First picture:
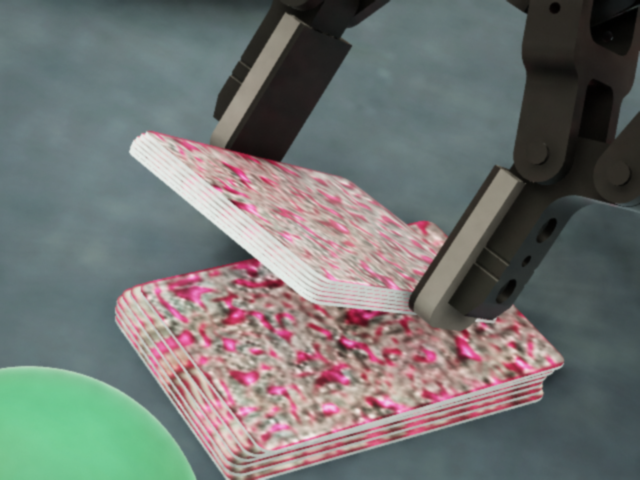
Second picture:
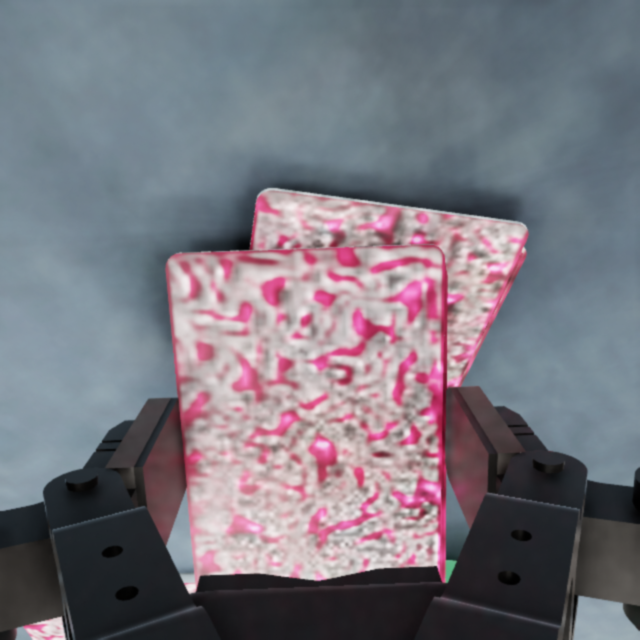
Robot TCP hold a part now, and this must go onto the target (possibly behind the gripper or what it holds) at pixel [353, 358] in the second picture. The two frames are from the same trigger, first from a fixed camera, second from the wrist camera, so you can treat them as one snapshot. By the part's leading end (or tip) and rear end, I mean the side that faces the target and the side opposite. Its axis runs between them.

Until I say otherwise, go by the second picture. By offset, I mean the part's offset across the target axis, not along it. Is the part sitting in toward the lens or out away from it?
out
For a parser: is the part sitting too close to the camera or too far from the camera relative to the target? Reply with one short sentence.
It is too far from the camera.
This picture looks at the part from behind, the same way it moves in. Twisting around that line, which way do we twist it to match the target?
Clockwise.
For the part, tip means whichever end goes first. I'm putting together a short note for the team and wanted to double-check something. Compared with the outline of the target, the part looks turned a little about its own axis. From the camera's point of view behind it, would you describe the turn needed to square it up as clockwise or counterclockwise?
Clockwise
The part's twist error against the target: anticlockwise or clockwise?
The twist error is anticlockwise.
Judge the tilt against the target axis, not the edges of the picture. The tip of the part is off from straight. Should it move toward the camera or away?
toward
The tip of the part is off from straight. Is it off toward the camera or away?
away
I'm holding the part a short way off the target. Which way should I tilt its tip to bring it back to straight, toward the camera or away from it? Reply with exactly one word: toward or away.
toward
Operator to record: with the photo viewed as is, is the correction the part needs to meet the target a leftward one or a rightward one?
Rightward
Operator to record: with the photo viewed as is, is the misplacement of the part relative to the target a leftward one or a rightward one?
Leftward
